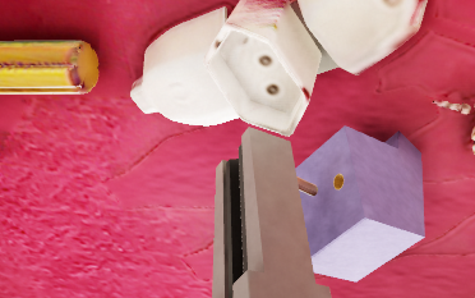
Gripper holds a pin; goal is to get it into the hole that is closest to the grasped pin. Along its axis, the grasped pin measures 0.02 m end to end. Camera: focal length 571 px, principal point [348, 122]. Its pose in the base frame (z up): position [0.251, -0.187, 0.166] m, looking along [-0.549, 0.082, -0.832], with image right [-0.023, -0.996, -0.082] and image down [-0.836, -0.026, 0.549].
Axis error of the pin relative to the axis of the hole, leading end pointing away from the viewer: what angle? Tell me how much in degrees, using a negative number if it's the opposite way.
-3

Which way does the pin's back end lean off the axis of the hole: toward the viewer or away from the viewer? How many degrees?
Away, 3°

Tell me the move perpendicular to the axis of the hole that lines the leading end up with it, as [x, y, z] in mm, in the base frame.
[5.6, -5.6, 1.0]

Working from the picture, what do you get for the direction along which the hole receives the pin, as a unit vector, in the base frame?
[-0.62, -0.69, -0.38]

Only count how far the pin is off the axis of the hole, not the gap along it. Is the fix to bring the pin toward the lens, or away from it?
Toward the lens, 6.2 mm.

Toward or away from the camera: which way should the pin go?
Toward the camera

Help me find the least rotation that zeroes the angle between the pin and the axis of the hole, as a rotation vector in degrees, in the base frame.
[4, -3, 0]

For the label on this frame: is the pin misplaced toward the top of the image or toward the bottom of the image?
Bottom

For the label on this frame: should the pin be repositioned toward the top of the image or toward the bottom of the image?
Top
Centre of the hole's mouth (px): [338, 181]
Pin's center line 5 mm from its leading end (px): [303, 186]
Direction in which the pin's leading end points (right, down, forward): [0.74, 0.39, 0.54]
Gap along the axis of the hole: 2.1 mm
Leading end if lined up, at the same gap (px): [333, 179]
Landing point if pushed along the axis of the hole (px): [321, 193]
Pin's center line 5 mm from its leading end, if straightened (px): [303, 187]
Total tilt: 5°
